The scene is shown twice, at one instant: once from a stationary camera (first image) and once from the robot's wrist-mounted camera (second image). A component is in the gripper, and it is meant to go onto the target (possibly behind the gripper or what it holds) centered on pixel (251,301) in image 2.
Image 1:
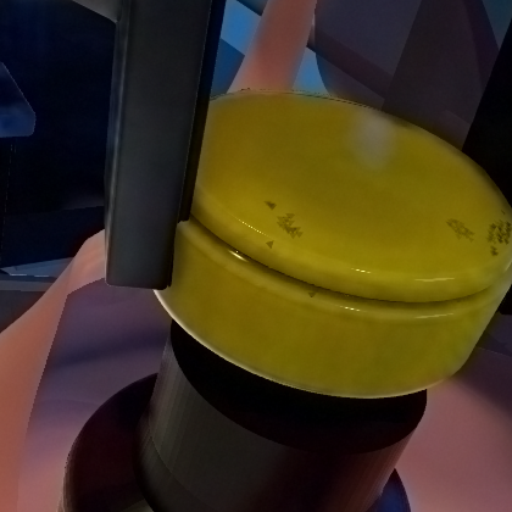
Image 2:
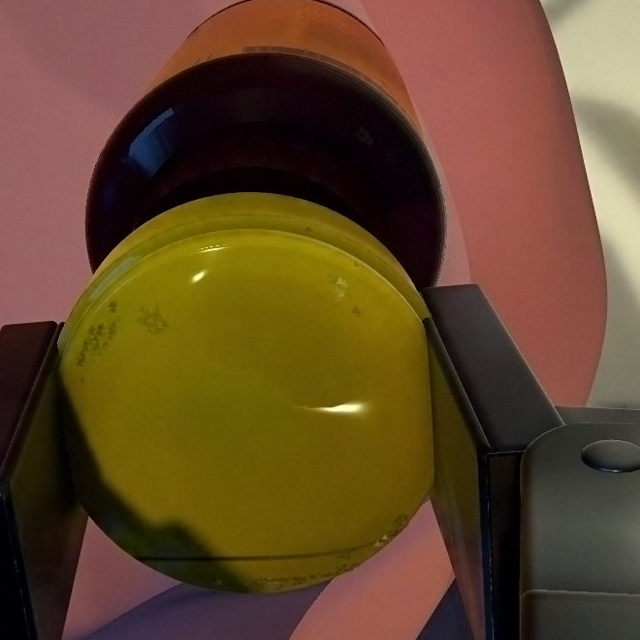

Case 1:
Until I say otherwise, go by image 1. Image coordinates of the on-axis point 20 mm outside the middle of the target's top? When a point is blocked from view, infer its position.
(359, 211)
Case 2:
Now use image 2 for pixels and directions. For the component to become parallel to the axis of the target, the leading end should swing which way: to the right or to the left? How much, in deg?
Right, 3°
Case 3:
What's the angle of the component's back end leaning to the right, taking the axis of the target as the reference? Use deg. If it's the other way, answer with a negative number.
3
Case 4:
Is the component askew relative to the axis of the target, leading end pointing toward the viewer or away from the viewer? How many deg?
Away, 1°
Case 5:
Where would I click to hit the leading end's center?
(249, 369)
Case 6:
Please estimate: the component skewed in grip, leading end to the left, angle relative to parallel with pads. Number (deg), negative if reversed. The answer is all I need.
-1
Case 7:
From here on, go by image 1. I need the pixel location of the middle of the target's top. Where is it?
(302, 353)
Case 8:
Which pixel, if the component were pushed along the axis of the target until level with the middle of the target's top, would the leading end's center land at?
(296, 326)
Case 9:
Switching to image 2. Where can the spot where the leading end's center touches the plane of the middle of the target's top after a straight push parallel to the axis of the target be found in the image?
(253, 343)
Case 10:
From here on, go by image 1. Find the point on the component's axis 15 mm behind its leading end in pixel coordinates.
(352, 165)
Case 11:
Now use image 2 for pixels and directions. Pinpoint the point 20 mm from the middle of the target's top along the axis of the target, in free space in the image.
(240, 372)
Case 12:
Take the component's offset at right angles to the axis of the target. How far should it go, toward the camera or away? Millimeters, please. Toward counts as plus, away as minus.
+5.1 mm
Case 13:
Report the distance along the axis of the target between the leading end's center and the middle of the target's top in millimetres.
7.6 mm
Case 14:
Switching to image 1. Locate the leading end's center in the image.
(315, 277)
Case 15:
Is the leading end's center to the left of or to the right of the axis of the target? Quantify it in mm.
Left, 1.9 mm
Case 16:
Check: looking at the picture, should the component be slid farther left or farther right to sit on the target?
Farther right
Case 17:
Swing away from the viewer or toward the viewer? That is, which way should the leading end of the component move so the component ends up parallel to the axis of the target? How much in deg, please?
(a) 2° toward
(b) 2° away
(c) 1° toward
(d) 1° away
a
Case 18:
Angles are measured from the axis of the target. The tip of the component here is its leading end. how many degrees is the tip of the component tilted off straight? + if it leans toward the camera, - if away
-2°
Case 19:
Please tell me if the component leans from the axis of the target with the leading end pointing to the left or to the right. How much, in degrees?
Right, 3°
